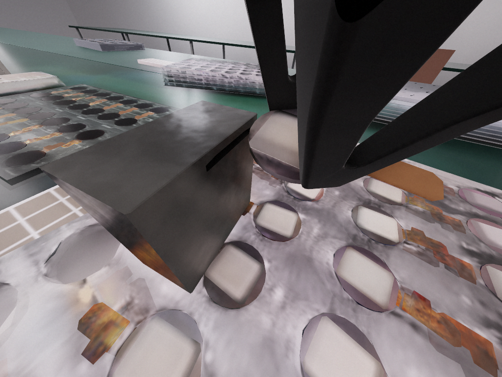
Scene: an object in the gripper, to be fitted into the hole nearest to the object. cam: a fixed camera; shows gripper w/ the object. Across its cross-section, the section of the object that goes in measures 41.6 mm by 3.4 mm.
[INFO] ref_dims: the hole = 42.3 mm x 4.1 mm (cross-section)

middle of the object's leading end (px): [254, 124]
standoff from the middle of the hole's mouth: 9.2 mm
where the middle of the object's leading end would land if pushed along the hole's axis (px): [235, 119]

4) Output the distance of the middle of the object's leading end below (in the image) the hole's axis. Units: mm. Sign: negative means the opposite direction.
-11.6

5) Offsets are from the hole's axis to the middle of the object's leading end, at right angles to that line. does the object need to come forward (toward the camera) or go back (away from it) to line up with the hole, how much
back, 2.2 mm

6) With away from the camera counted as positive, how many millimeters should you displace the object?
2.2 mm
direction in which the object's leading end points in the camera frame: [-0.88, -0.40, 0.26]
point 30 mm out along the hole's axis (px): [291, 163]
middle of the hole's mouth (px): [232, 145]

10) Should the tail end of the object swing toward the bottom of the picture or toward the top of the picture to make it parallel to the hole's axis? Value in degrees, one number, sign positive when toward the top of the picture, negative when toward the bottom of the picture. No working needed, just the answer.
3.7

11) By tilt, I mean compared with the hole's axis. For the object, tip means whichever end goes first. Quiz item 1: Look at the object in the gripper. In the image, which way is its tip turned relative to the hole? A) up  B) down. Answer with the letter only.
A
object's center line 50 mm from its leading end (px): [376, 164]

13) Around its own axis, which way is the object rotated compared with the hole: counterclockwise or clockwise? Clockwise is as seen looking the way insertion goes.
counterclockwise
